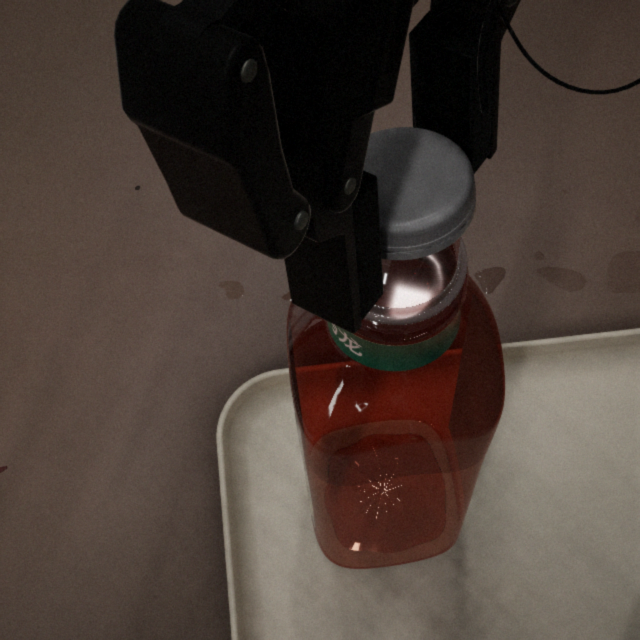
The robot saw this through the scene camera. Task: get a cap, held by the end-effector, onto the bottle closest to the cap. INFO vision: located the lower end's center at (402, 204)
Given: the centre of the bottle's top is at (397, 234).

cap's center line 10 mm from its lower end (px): (400, 179)
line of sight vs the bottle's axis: 30.2 deg
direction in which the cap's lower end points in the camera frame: [0.11, 0.59, 0.80]
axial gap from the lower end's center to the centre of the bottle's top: 7 mm
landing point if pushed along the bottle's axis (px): (401, 216)
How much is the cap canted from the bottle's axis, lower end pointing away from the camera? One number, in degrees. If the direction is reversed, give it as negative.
-9.9
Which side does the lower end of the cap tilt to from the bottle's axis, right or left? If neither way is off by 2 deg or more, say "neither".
right
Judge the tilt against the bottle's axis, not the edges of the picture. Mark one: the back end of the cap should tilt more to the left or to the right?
right
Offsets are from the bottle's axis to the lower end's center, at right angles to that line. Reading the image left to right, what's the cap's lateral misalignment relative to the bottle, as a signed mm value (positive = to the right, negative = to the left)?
+1 mm
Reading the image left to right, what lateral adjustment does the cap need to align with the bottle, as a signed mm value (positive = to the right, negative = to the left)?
-1 mm
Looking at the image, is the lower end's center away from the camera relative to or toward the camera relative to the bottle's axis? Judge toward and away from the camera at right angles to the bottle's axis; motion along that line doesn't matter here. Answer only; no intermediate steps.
away
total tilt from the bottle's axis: 11.1 deg
